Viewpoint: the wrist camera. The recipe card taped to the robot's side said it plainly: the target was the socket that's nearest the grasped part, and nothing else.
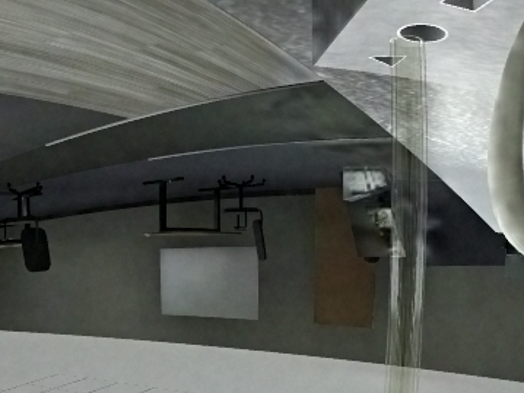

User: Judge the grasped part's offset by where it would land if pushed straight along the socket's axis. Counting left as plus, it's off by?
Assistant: 4.7 mm
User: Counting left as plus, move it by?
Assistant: -4.7 mm
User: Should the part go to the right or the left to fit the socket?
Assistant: It should go to the right.
